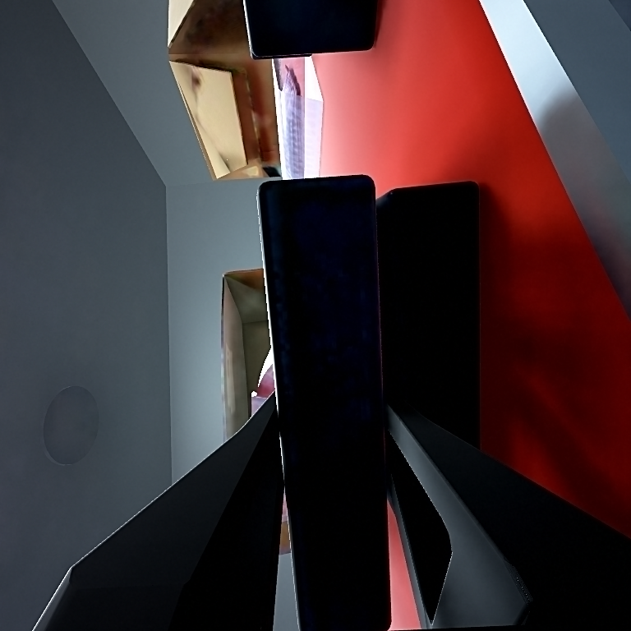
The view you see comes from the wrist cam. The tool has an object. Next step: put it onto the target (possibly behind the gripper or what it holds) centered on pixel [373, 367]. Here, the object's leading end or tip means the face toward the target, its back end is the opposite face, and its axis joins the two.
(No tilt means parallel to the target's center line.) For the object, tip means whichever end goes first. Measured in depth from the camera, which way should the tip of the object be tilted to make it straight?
Away from the camera
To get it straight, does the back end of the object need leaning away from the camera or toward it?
Toward the camera
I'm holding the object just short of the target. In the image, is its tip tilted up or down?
Down
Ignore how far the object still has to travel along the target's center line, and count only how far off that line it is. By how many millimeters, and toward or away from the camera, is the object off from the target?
18.4 mm toward the camera.
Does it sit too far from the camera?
No.
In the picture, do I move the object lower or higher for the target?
Move it higher in the picture.
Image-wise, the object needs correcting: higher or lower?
Higher
